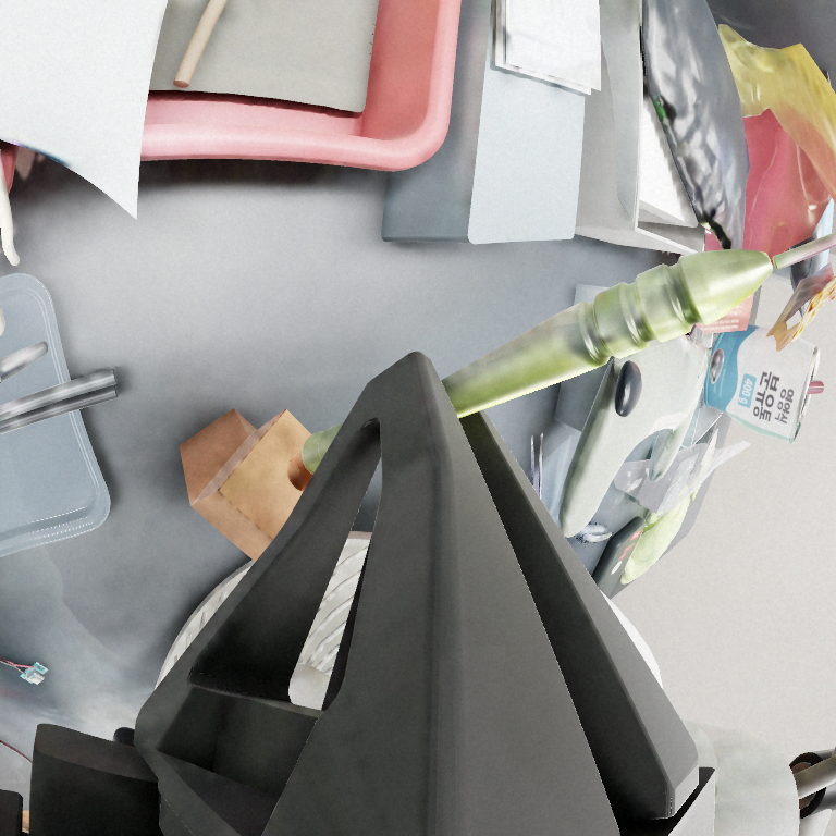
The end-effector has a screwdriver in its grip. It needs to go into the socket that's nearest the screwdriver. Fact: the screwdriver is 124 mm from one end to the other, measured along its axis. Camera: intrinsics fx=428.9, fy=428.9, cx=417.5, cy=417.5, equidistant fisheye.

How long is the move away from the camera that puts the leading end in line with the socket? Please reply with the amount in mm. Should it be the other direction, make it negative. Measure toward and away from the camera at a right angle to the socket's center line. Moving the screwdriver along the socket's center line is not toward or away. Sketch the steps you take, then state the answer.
Leading end at (317, 456), socket at (305, 471)
Gap along the axis ≈ 15.0 mm
Pushed straight in, it lands at (291, 468)
Its miss has a component of 12.5 px nearer to the camera
Scale that way ≈ 3.09 px/mm
Offset = 12.5 / 3.09 = 4.0 mm
Answer: 4.0

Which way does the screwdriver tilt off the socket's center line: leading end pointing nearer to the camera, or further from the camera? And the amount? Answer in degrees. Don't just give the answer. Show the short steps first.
If it were straight, the screwdriver would be seen about 33° from end-on
It's seen about 34° from end-on
Its back end leans 34 - 33 = 1° further from the camera, so its leading end points nearer to the camera
Answer: 1 degree nearer

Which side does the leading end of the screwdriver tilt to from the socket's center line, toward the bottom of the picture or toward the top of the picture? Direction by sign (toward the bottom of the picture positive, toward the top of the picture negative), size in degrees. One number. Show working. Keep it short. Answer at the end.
Leading end at (317, 456)
50 mm back along its center line: (477, 385)
If it were straight, that would be at (474, 384)
The difference has a component of 2.0 px toward the bottom of the picture
At about 6.12 px/mm, that's 2.0 / 6.12 = 0.3 mm
Its back end leans asin(0.3 / 50) = 0° that way
Answer: 0

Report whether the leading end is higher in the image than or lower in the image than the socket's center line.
Higher
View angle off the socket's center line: 31 degrees
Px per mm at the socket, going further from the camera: 3.0
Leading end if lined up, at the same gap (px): (333, 459)
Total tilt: 1 degree
